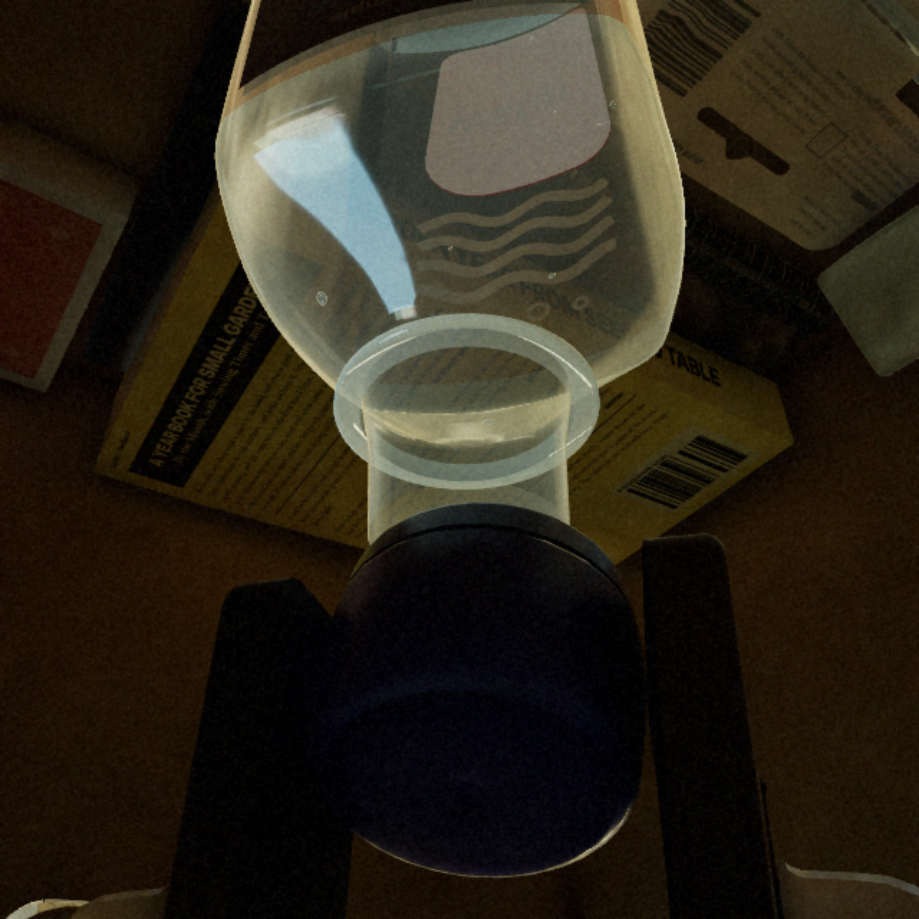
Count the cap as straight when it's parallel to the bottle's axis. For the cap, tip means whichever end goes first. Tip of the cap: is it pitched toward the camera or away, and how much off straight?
Away, 20°

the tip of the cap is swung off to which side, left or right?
right

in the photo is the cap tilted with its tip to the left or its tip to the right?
right

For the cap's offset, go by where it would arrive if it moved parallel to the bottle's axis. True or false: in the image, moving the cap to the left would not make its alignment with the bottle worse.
True

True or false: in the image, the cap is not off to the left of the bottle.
True

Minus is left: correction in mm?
-2.0 mm
